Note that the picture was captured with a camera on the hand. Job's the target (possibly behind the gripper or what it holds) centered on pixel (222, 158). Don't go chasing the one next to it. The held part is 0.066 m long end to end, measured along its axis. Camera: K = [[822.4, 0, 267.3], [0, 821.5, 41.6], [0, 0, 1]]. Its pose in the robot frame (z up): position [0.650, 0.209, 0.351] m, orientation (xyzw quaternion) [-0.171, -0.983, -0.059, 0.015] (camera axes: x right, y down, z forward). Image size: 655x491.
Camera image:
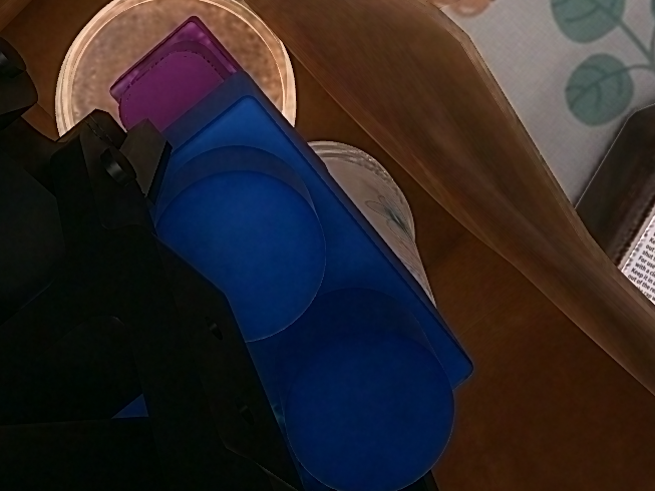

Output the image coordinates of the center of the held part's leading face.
[219, 274]
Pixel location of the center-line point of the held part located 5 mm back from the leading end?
[220, 283]
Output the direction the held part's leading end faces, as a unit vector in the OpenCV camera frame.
[-0.07, -0.08, 0.99]
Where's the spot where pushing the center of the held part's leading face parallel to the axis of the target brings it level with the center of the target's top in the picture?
[221, 216]
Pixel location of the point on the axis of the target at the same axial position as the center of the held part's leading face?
[221, 204]
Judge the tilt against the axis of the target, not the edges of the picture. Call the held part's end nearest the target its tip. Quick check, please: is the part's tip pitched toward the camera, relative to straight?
No
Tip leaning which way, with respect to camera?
Away from the camera.
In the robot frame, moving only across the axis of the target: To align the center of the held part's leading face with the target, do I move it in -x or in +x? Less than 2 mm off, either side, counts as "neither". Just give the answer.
-x
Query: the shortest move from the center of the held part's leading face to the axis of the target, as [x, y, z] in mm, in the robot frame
[-5.5, -14.2, 0.0]
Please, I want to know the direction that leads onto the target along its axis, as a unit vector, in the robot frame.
[0.00, 0.00, -1.00]
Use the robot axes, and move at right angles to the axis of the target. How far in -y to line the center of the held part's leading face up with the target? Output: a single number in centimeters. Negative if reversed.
1.42
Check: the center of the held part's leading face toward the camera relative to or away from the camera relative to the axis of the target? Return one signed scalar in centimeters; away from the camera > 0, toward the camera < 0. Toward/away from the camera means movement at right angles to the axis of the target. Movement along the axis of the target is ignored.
1.52
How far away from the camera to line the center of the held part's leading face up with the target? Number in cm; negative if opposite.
-1.52
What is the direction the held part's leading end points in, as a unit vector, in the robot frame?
[0.02, 0.02, -1.00]
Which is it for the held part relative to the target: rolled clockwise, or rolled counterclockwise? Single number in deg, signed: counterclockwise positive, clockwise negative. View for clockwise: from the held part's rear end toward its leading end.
-1
